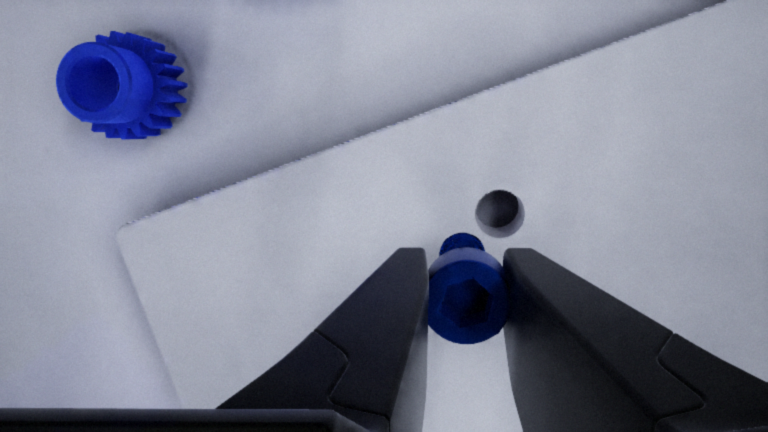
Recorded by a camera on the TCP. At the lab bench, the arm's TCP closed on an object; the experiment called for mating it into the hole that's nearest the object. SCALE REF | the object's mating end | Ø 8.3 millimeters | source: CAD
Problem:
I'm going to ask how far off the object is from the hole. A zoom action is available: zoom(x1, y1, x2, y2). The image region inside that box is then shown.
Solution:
zoom(360, 130, 560, 330)
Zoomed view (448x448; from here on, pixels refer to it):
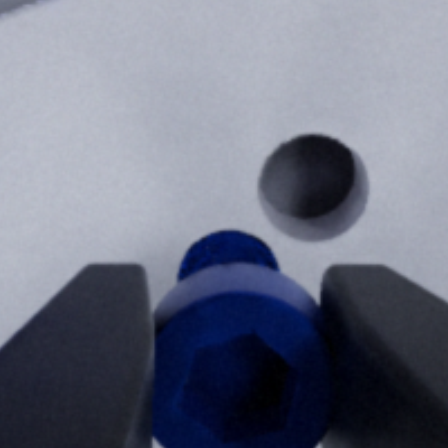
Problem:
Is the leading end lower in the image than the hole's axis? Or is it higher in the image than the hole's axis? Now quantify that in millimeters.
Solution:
lower, 6.1 mm
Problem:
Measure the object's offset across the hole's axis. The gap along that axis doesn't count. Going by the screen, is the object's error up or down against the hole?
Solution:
The error is down on the screen.
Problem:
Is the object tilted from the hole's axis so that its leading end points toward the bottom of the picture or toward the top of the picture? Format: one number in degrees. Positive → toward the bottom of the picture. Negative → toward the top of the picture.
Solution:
-4.7
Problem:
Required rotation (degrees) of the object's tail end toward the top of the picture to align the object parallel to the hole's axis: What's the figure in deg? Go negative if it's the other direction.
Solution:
4.7
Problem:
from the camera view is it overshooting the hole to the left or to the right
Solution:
to the left
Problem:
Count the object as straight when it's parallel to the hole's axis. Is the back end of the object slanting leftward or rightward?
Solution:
It slants rightward.
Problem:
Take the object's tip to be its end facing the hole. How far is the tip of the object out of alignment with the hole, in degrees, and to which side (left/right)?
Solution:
1.9 degrees, left
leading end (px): x=229, y=277
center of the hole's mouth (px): x=313, y=187
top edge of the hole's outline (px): x=314, y=134
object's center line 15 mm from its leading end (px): x=235, y=331
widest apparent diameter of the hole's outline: 108 px
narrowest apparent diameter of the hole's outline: 106 px
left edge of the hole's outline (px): x=259, y=187
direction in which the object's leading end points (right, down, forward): [0.08, -0.20, 0.98]
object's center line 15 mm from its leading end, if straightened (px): x=228, y=314
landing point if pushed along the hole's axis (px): x=229, y=256
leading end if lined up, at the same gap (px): x=319, y=203
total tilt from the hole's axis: 5.1°
